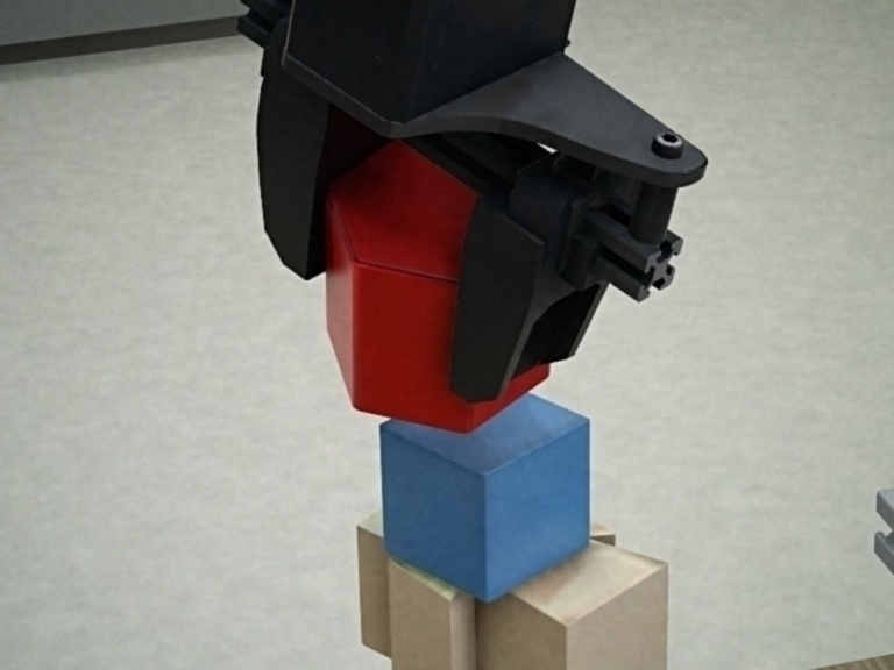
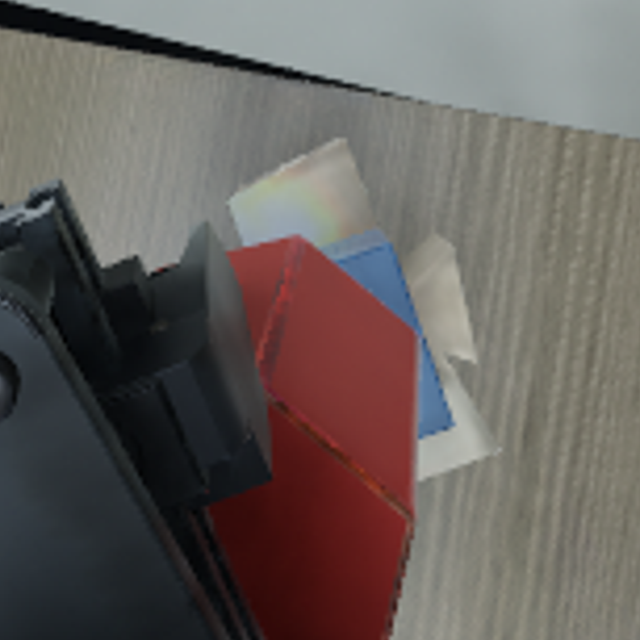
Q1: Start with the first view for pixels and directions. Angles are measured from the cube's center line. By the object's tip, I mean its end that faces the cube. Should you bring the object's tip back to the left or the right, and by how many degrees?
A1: The right, 2°
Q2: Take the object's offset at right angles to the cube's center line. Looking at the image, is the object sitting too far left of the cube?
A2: Yes
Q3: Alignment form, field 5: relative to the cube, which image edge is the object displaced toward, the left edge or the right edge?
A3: Left edge
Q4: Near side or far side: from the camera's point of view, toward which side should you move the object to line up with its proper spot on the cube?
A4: Far side
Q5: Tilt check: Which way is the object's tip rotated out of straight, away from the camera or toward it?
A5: The tip is rotated 19° away from the camera.
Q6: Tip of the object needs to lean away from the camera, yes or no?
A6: No
